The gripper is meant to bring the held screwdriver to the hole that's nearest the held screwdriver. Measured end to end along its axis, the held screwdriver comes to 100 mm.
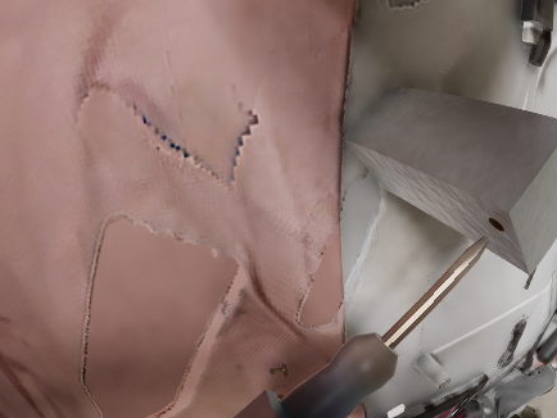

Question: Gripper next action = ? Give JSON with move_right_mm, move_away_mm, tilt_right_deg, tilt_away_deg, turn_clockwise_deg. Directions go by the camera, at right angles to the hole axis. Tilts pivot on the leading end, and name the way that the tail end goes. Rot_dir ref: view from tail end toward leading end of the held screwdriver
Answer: {"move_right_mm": -0.3, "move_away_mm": -8.1, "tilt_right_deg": 2, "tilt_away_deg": 2, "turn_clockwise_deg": 0}
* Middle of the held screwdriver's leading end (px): (487, 237)
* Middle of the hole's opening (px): (496, 224)
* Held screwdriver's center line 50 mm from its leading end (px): (347, 381)
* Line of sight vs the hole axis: 71 degrees
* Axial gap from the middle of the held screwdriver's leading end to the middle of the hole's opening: 1.4 mm
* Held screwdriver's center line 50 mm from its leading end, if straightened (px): (354, 386)
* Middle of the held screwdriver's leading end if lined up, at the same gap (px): (492, 229)
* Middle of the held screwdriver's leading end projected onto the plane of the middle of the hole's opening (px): (490, 233)
